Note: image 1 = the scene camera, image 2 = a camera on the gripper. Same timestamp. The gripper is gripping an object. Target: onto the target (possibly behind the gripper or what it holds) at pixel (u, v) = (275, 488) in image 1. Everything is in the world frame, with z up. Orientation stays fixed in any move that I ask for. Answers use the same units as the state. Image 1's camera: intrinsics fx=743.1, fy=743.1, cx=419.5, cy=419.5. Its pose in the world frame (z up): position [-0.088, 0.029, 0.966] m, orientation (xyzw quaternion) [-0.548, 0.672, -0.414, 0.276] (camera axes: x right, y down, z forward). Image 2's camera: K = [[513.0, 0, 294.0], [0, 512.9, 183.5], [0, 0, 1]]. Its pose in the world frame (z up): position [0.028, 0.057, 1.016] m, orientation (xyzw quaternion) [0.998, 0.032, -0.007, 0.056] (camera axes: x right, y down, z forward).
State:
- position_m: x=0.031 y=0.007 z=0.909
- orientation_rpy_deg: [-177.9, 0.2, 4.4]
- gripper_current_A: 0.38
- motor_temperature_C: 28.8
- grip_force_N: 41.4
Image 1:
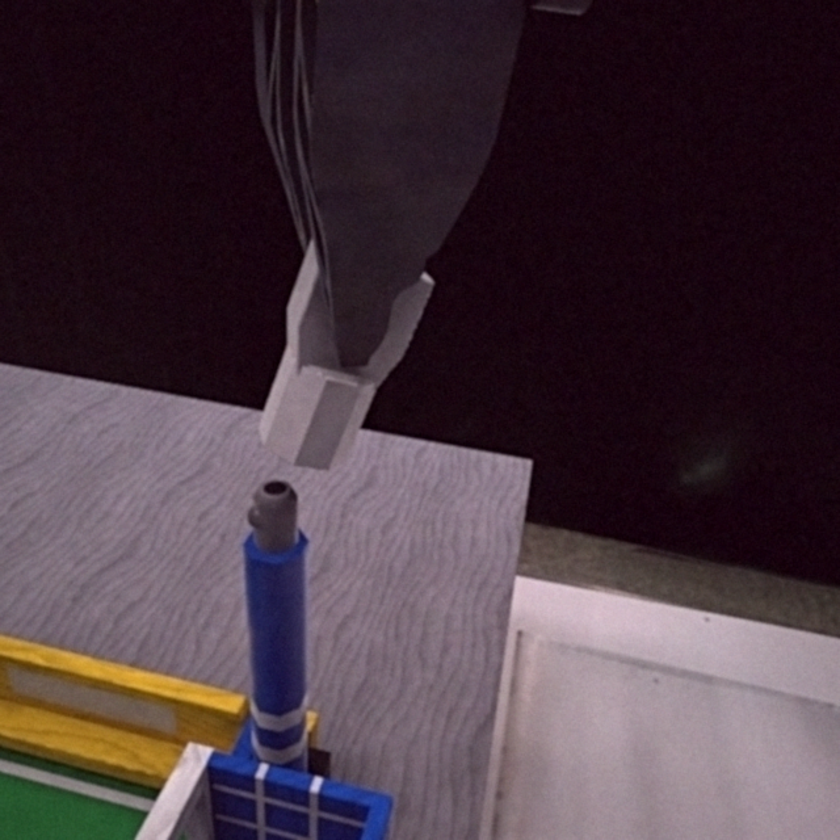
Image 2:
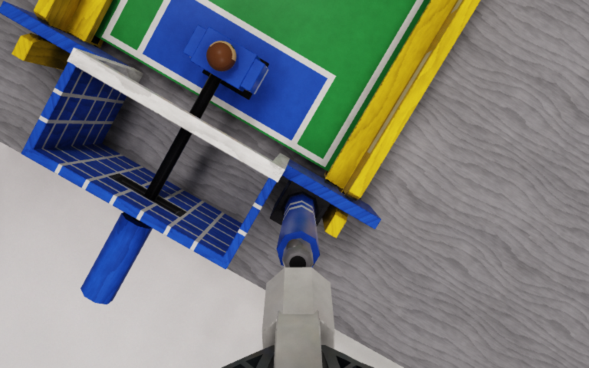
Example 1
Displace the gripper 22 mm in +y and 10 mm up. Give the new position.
x=0.031 y=0.029 z=0.919
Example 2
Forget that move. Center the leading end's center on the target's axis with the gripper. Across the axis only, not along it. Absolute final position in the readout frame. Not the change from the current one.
x=0.030 y=0.012 z=0.909
